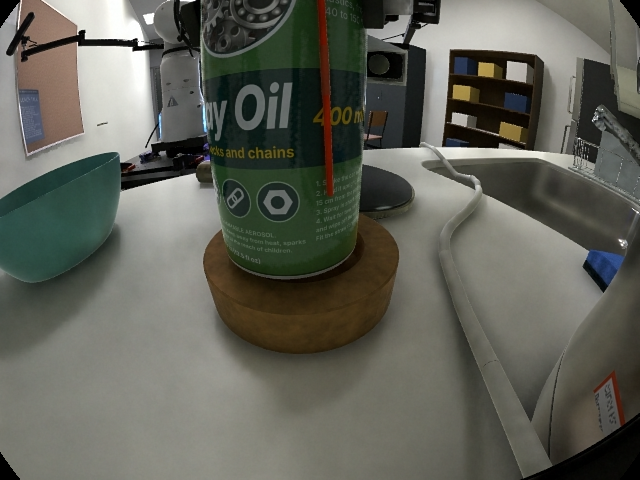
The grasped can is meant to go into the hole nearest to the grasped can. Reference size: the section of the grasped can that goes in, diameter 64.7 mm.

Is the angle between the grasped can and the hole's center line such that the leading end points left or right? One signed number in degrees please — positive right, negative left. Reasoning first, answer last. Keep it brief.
Leading end at (290, 239)
50 mm back along its center line: (285, 138)
If it were straight, that would be at (286, 138)
The difference has a component of 0.2 px left
At about 2.37 px/mm, that's 0.2 / 2.37 = 0.1 mm
Its top leans asin(0.1 / 50) = 0° that way
Answer: 0

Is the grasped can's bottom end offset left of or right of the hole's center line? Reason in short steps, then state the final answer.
Leading end at (290, 239), hole at (300, 241)
Gap along the axis ≈ 3.1 mm
Pushed straight in, it lands at (291, 244)
Its miss has a component of 9.3 px left
Scale that way ≈ 1.96 px/mm
Offset = 9.3 / 1.96 = 4.7 mm
Answer: Left

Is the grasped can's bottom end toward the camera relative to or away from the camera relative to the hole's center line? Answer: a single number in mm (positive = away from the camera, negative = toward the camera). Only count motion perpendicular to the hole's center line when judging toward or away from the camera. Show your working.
Leading end at (290, 239), hole at (300, 241)
Gap along the axis ≈ 3.1 mm
Pushed straight in, it lands at (291, 244)
Its miss has a component of 2.6 px toward the camera
Scale that way ≈ 1.02 px/mm
Offset = 2.6 / 1.02 = 2.5 mm
Answer: -2.5
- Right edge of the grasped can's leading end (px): (353, 236)
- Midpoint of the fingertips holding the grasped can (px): (264, 9)
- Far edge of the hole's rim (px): (298, 214)
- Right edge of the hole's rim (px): (362, 238)
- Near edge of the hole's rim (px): (303, 282)
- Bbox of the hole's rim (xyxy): [237, 214, 364, 282]
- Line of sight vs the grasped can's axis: 58°
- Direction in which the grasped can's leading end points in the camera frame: [0.00, 0.85, 0.53]
